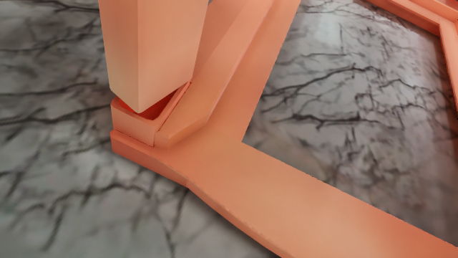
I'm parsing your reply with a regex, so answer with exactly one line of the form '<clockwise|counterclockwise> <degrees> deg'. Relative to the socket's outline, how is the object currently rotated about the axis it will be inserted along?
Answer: clockwise 18 deg
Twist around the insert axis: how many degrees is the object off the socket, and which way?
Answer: 18°, clockwise
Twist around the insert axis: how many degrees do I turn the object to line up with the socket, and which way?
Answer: 18°, counterclockwise
